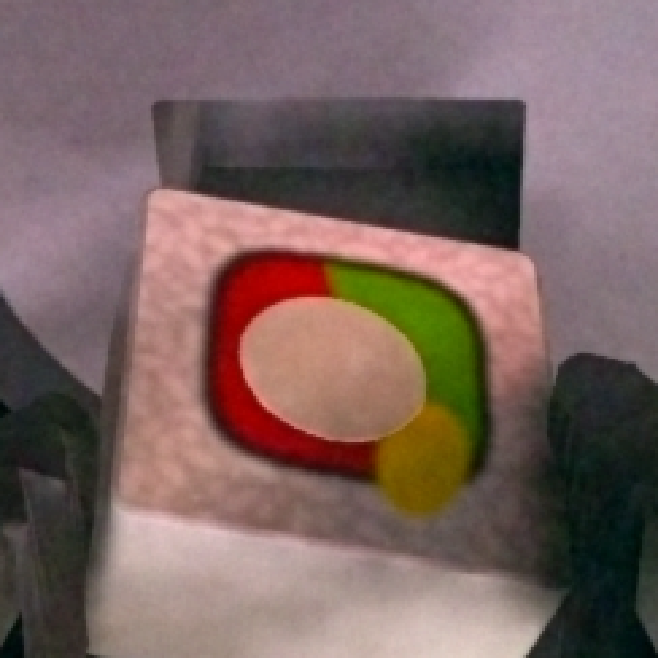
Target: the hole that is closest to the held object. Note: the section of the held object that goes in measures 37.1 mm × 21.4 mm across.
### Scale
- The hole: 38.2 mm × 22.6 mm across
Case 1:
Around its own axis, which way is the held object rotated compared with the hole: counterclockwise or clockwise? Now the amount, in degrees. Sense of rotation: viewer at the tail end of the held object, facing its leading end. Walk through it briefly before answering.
Across its leading end, its midline runs from (127, 258) to (501, 325)
Matched to the hole, that would run from (127, 297) to (511, 286)
So it's rolled about 17° clockwise
Answer: Clockwise, 17°
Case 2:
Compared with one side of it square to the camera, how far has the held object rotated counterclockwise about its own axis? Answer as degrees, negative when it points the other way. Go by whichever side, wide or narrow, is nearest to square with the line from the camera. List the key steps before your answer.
Across its leading end, its midline runs from (127, 258) to (501, 325)
Square to the camera, that would run from (126, 288) to (510, 296)
So it's rolled about 13° clockwise
Answer: -13
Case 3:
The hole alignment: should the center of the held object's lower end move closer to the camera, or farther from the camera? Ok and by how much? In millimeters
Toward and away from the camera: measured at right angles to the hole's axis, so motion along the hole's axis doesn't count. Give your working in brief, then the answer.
Leading end at (315, 292), hole at (336, 191)
Gap along the axis ≈ 21.1 mm
Pushed straight in, it lands at (338, 172)
Its miss has a component of 18.6 px closer to the camera
Scale that way ≈ 7.97 px/mm
Offset = 18.6 / 7.97 = 2.3 mm
Answer: Farther, 2.3 mm
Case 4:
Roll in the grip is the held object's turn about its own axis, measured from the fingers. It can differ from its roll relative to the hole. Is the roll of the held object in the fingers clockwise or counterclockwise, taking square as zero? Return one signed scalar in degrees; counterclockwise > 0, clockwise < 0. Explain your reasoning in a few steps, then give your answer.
Across its leading end, its midline runs from (127, 258) to (501, 325)
Square in the fingers, that would run from (126, 291) to (511, 293)
So it's rolled about 14° clockwise
Answer: -14
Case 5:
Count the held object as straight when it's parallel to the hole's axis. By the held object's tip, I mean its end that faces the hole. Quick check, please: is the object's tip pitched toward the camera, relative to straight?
Yes
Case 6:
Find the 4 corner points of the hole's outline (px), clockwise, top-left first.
(150, 98), (525, 97), (517, 281), (171, 273)
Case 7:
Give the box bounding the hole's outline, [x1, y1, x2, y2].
[150, 97, 525, 281]
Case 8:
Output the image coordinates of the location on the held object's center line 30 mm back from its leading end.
(308, 550)
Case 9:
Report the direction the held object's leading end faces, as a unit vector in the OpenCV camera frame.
[0.09, -0.75, 0.65]
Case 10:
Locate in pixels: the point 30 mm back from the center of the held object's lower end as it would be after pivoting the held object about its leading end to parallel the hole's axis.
(274, 511)
